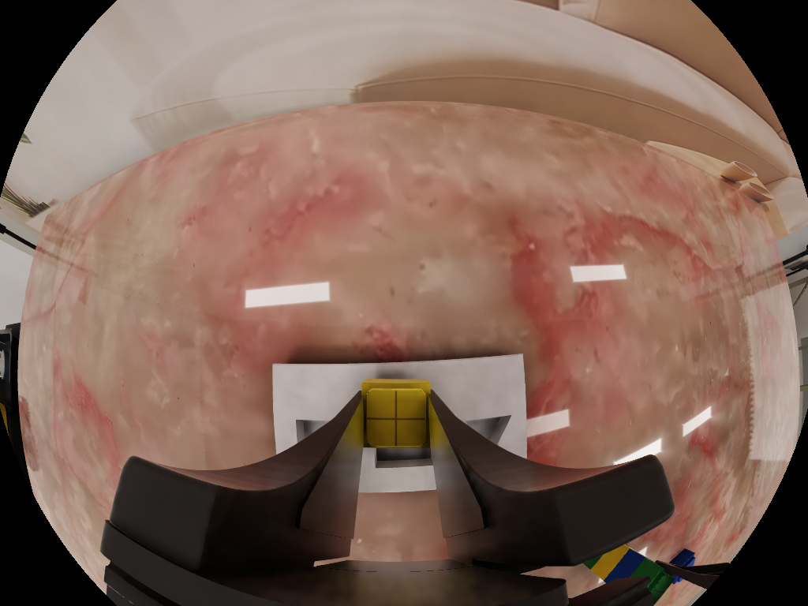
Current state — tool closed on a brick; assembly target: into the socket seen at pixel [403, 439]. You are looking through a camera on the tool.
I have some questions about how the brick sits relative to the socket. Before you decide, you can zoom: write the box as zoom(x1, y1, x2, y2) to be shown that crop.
zoom(300, 310, 480, 490)
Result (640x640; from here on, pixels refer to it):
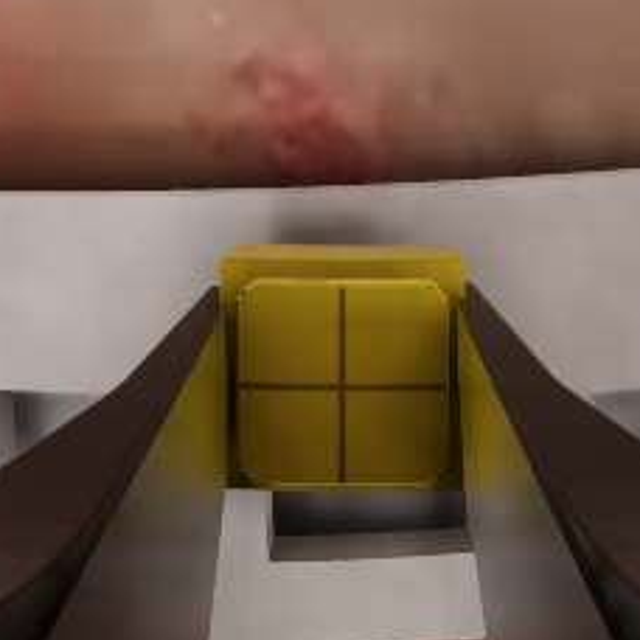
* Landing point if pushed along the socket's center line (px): [343, 344]
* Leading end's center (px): [343, 350]
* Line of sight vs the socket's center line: 13°
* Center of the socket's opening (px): [369, 461]
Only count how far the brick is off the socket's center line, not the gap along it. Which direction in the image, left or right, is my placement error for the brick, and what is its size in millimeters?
Left, 4.0 mm
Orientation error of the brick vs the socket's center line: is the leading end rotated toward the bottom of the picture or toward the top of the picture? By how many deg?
Up, 4°
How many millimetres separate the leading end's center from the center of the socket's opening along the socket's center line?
Can't tell exactly from nearly end-on: probably 3 to 20 mm. A look from the side would help.
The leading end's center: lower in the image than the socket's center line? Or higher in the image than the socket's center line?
Higher
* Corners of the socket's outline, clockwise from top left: [257, 363], [470, 353], [478, 551], [268, 562]
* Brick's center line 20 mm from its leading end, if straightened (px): [345, 369]
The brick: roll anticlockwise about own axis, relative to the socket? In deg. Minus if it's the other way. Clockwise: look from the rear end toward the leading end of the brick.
-3
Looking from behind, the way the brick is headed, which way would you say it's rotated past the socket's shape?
Clockwise.
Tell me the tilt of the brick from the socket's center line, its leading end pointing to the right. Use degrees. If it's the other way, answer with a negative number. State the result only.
1
